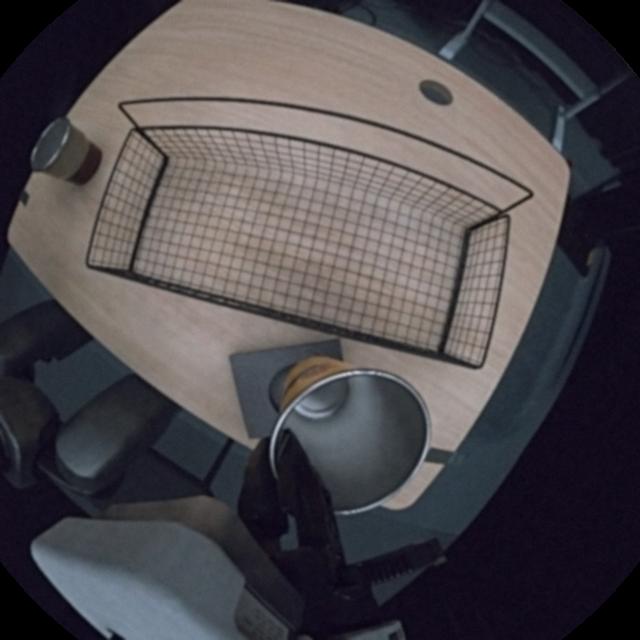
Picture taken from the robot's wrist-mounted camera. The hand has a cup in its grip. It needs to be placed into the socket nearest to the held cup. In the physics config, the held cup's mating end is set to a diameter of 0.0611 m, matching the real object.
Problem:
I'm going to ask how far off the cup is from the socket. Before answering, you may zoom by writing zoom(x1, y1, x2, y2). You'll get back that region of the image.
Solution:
zoom(190, 290, 420, 520)
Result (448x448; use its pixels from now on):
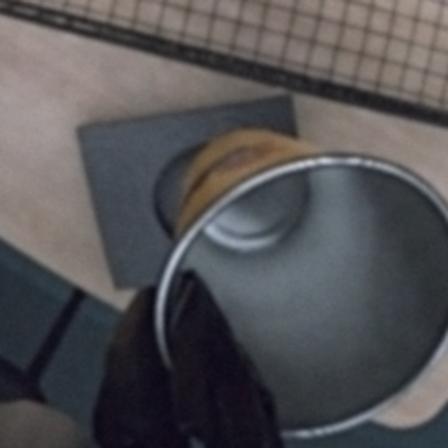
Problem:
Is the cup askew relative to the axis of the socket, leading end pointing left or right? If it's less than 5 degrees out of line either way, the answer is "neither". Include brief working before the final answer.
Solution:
Leading end at [249, 193]
50 mm back along its center line: [273, 232]
If it were straight, that would be at [253, 235]
The difference has a component of 20.0 px right
At about 2.8 px/mm, that's 20.0 / 2.8 = 7.1 mm
Its back end leans asin(7.1 / 50) = 8° that way, so its leading end points left
Answer: Left
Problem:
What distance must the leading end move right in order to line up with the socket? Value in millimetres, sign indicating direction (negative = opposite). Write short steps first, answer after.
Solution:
Leading end at [249, 193], socket at [214, 202]
Gap along the axis ≈ 24.9 mm
Pushed straight in, it lands at [248, 178]
Its miss has a component of 33.0 px right
Scale that way ≈ 2.03 px/mm
Offset = 33.0 / 2.03 = 16.3 mm
Answer: -16.3
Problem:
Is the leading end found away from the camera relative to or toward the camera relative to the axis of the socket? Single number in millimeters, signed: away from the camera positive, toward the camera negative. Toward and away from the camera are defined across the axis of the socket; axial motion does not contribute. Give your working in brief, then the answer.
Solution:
Leading end at [249, 193], socket at [214, 202]
Gap along the axis ≈ 24.9 mm
Pushed straight in, it lands at [248, 178]
Its miss has a component of 25.4 px toward the camera
Scale that way ≈ 1.92 px/mm
Offset = 25.4 / 1.92 = 13.2 mm
Answer: -13.2
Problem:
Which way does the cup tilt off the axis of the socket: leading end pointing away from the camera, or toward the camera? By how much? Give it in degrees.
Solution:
Away, 1 degree
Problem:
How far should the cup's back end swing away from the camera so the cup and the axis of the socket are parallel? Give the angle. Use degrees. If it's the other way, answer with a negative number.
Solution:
1
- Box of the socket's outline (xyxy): [153, 142, 276, 258]
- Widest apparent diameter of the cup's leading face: 129 px
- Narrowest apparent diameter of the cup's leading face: 121 px
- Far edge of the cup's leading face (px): [247, 253]
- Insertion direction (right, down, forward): [-0.03, -0.06, 1.00]
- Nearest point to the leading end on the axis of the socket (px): [212, 220]
